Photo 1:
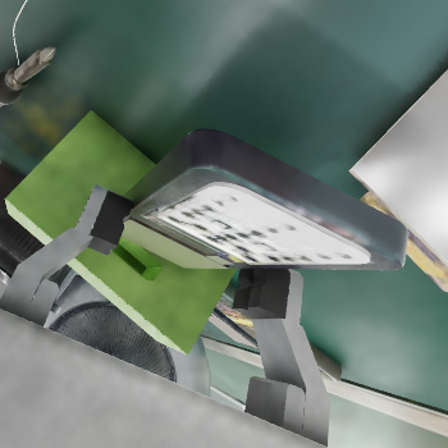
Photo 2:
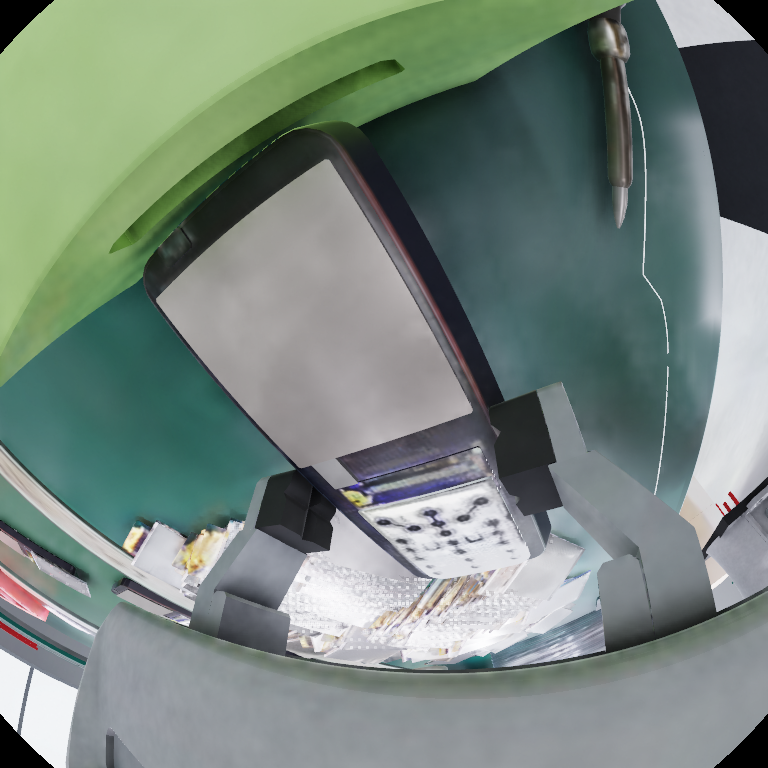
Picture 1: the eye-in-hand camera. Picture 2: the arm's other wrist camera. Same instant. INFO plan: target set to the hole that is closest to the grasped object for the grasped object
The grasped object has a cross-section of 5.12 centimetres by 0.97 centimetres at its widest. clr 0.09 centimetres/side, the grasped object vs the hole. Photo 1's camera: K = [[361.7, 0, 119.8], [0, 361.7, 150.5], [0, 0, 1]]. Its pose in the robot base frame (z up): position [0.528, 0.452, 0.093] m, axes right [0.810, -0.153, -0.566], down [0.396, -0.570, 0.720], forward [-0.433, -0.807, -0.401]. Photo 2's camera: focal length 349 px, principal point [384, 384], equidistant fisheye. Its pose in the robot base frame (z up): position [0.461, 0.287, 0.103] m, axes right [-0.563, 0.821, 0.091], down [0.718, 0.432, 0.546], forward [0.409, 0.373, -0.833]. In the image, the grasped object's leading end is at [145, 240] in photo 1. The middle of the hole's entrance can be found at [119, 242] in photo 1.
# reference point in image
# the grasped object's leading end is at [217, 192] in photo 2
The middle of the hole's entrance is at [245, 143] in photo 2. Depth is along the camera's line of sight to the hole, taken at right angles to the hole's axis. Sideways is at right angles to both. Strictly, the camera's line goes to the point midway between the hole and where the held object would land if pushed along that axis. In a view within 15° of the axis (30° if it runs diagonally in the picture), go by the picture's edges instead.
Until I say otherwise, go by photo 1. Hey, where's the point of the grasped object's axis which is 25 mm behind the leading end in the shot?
[158, 236]
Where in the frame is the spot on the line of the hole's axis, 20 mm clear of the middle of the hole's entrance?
[129, 239]
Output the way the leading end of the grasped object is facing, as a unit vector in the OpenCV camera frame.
[-0.18, 0.30, 0.94]
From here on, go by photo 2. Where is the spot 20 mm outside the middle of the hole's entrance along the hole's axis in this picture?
[314, 253]
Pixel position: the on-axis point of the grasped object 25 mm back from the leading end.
[295, 304]
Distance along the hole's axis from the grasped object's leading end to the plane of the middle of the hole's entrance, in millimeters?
2.2 mm
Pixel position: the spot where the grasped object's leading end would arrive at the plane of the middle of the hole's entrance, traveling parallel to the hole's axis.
[211, 183]
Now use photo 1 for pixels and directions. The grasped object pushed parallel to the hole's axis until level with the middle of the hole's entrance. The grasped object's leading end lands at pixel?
[143, 240]
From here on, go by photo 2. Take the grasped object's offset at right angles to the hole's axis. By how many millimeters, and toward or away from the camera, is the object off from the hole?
11.4 mm away from the camera.
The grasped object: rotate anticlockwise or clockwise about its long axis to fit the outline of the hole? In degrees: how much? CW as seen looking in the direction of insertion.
clockwise, 13.7 deg
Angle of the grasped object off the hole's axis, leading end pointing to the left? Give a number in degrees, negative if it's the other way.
1.1
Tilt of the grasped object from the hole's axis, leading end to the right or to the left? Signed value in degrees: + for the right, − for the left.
-1.1
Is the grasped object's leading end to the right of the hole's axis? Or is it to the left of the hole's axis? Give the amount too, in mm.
left, 7.6 mm
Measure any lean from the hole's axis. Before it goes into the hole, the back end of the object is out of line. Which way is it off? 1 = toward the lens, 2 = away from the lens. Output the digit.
1
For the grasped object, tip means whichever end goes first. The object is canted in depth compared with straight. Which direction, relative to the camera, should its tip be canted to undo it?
Toward the camera
